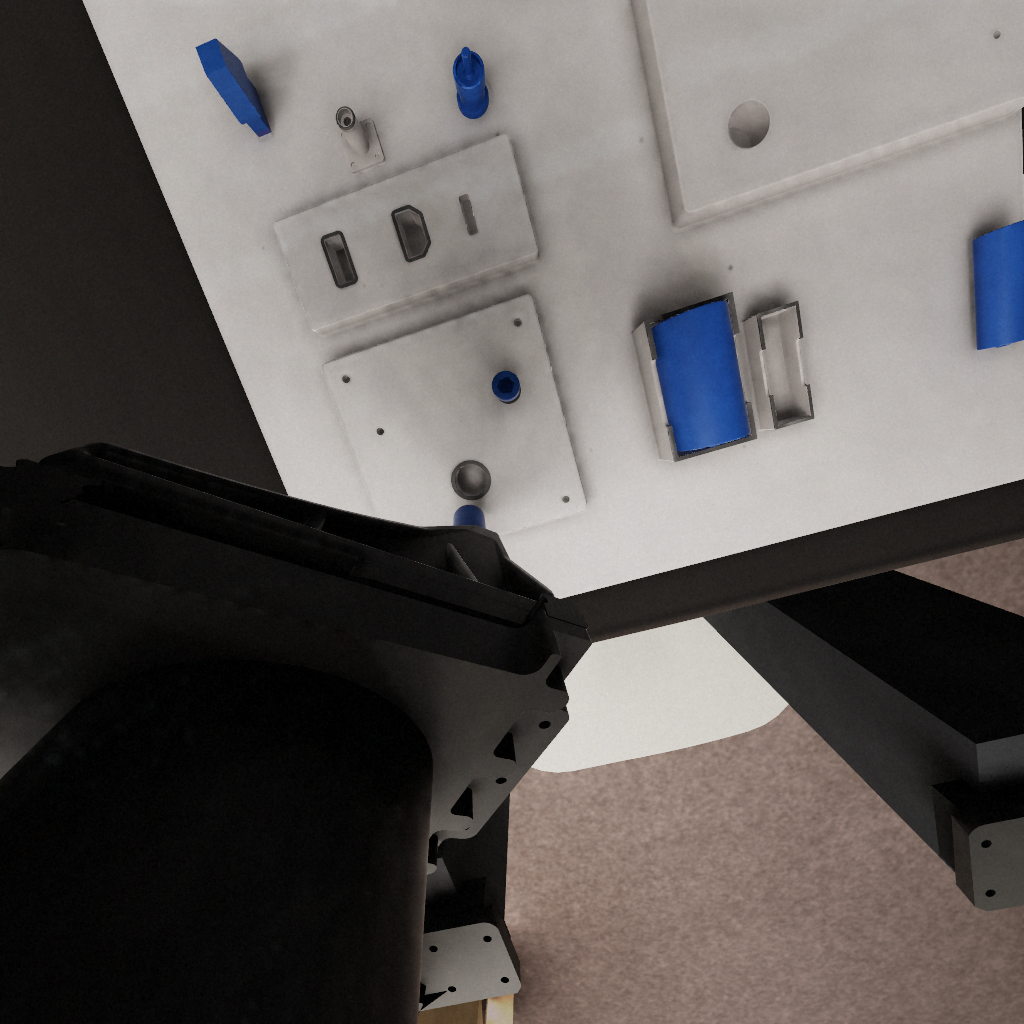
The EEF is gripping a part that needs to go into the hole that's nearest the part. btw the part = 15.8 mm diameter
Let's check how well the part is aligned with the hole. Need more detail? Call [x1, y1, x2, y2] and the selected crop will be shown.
[380, 440, 560, 620]
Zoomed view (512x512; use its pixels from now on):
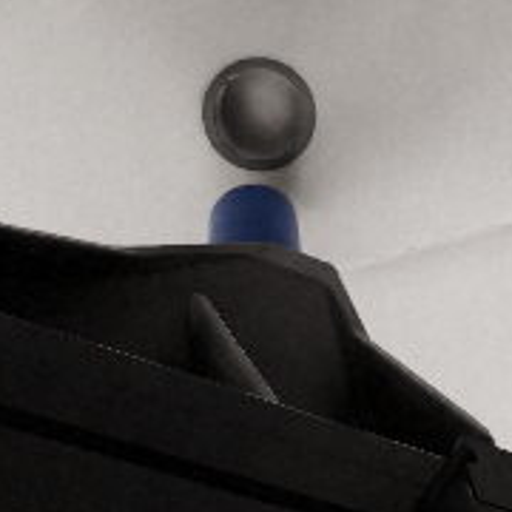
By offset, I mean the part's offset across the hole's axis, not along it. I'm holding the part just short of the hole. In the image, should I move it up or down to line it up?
up
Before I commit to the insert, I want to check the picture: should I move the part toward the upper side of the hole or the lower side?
Move it toward the upper side in the picture.
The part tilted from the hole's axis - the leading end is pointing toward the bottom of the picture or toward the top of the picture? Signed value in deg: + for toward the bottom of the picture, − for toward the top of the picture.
-15
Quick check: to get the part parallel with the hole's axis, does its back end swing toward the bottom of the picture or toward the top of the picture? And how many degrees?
Up, 15°
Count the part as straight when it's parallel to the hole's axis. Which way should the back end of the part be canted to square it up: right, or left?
It should be canted left.
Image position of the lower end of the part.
(253, 222)
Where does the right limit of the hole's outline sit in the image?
(305, 115)
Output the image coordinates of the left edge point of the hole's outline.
(212, 114)
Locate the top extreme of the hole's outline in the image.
(258, 68)
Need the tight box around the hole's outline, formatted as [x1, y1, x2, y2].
[213, 68, 305, 161]
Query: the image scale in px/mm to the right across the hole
5.4
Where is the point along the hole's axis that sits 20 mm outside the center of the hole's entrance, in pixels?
(241, 128)
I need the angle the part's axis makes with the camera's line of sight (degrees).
27°
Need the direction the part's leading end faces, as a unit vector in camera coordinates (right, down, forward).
[-0.12, -0.44, 0.89]
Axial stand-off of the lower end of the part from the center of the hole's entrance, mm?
Hard to tell when looking along the axis: about 0 to 14 mm. A look from the side would settle it.
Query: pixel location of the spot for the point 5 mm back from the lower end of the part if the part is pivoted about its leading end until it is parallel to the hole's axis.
(249, 228)
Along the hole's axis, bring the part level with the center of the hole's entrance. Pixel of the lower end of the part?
(261, 211)
